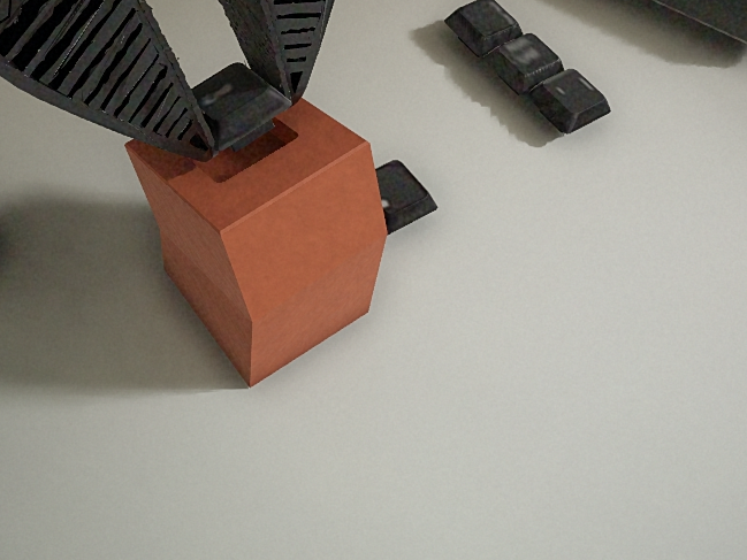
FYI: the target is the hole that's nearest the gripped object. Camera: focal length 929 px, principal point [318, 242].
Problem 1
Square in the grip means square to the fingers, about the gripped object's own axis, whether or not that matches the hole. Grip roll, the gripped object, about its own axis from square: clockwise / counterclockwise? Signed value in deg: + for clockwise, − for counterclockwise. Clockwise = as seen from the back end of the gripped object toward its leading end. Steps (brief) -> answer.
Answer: Across its leading end, its midline runs from [222, 141] to [263, 116]
Square in the fingers, that would run from [223, 142] to [262, 115]
So it's rolled about 1° clockwise
Answer: 1
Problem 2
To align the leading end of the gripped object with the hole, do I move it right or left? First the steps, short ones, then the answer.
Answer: Leading end at [243, 128], hole at [234, 139]
Gap along the axis ≈ 1.4 mm
Pushed straight in, it lands at [244, 134]
Its miss has a component of 11.1 px right
Scale that way ≈ 4.89 px/mm
Offset = 11.1 / 4.89 = 2.3 mm
Answer: left
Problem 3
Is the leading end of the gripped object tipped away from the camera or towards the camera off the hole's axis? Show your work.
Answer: Leading end at [243, 128]
10 mm back along its center line: [227, 91]
If it were straight, that would be at [230, 88]
The difference has a component of 1.2 px towards the camera
At about 2.75 px/mm, that's 1.2 / 2.75 = 0.4 mm
Its back end leans asin(0.4 / 10) = 2° that way, so its leading end points away from the camera
Answer: away
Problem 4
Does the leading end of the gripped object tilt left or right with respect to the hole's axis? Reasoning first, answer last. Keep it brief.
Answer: Leading end at [243, 128]
10 mm back along its center line: [227, 91]
If it were straight, that would be at [230, 88]
The difference has a component of 4.3 px left
At about 5.09 px/mm, that's 4.3 / 5.09 = 0.8 mm
Its back end leans asin(0.8 / 10) = 5° that way, so its leading end points right
Answer: right
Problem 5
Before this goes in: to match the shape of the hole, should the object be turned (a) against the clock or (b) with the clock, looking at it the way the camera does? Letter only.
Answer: a
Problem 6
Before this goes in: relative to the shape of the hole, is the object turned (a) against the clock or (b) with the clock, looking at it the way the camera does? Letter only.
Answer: b
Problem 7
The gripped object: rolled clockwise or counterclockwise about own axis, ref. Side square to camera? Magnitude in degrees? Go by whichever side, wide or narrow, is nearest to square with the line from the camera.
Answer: 16° counterclockwise
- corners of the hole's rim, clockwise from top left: [170, 143], [248, 98], [301, 135], [218, 185]
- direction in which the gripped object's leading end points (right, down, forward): [0.26, 0.65, 0.71]
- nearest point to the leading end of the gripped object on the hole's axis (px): [232, 133]
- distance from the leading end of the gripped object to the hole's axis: 2.4 mm
